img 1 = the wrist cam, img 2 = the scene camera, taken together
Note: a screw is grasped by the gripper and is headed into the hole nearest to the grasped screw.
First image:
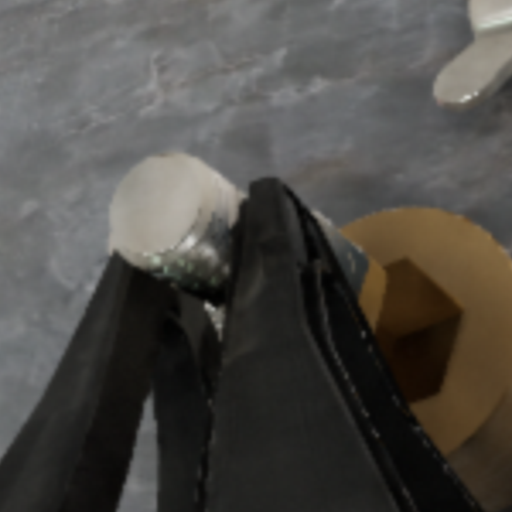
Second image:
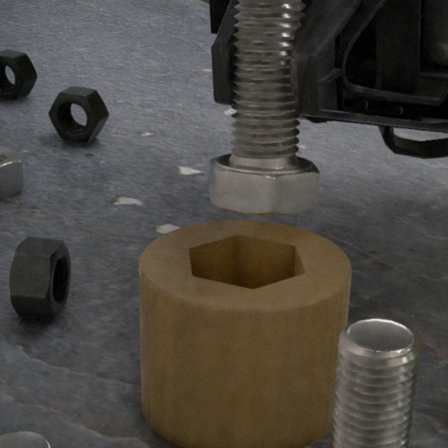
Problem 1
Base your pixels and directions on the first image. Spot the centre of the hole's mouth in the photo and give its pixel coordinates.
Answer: [382, 338]
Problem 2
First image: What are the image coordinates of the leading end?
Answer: [313, 304]
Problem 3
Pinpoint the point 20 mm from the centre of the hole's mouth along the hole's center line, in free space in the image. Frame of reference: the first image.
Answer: [330, 298]
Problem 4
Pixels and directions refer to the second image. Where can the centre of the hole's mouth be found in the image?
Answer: [245, 260]
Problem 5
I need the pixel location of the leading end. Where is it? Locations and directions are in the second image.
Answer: [262, 203]
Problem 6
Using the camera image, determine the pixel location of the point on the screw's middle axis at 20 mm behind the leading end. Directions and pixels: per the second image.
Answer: [265, 118]
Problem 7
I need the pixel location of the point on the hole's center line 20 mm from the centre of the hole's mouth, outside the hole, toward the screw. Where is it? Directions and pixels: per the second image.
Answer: [248, 183]
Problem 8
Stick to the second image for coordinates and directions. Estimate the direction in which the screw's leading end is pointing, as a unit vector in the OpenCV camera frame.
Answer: [-0.05, 0.95, 0.31]
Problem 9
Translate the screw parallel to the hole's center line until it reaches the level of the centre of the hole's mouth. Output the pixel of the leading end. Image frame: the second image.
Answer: [259, 267]
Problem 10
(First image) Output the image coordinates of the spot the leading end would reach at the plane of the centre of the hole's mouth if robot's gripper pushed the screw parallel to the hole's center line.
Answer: [357, 337]
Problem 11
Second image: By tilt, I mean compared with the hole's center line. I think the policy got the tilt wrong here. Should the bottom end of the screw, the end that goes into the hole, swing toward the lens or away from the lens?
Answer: away
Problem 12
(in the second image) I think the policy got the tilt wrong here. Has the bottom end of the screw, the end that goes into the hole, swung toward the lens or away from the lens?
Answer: toward
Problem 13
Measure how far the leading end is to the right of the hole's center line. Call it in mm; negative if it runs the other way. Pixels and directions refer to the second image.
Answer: 3
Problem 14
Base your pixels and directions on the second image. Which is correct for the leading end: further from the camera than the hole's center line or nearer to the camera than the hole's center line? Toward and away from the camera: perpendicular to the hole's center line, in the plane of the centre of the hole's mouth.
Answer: Nearer
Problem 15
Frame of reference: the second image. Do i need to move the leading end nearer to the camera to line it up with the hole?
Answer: No
